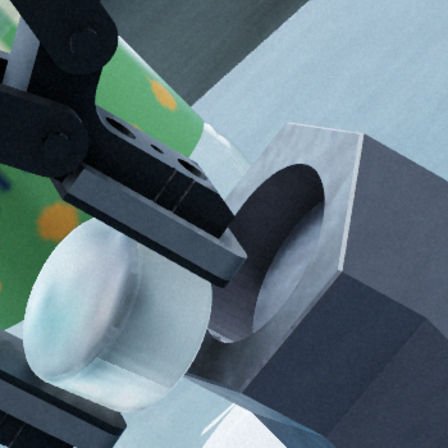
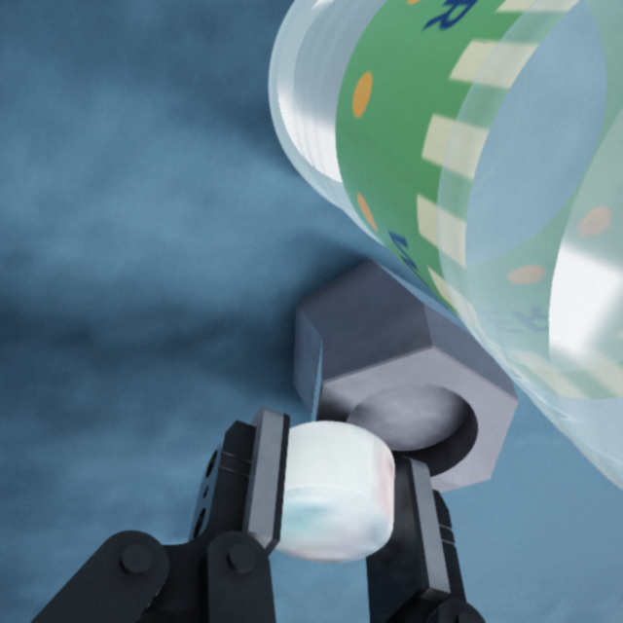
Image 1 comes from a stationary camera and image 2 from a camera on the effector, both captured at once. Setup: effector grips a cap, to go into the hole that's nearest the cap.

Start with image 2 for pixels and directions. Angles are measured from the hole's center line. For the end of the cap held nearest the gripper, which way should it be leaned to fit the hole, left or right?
right
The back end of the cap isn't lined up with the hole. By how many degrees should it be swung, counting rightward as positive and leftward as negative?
+4°
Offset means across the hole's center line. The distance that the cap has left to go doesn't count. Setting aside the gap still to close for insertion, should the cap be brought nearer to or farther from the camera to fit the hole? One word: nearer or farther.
farther
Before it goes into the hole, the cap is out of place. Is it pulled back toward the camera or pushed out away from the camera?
Pulled back
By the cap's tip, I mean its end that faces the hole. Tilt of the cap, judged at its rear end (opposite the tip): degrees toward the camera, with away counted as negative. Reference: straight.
-7°
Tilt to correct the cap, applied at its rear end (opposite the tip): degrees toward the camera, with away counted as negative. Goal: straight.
7°
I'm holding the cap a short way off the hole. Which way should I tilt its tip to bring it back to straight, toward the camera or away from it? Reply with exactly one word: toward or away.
away
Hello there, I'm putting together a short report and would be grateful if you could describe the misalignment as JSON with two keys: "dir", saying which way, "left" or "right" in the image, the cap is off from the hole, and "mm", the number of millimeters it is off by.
{"dir": "left", "mm": 21.0}
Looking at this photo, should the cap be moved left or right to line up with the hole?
It should be moved right.
